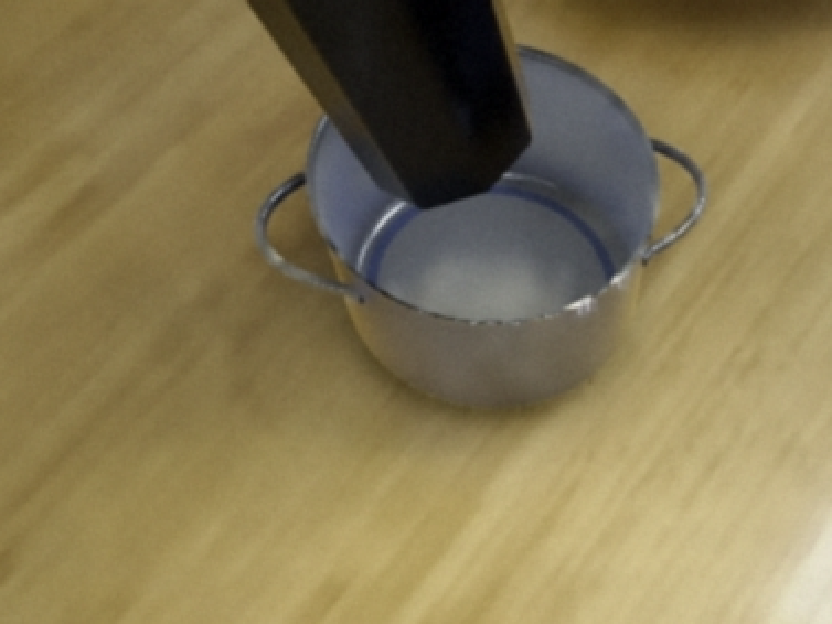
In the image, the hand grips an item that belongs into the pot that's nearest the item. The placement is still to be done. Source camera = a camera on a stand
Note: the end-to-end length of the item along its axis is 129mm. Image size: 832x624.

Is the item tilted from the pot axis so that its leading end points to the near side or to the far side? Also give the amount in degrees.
near side, 5°
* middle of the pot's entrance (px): (486, 173)
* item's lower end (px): (453, 142)
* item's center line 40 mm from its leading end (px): (393, 14)
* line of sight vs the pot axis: 45°
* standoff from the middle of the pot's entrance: 12.5 mm
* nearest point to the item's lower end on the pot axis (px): (485, 142)
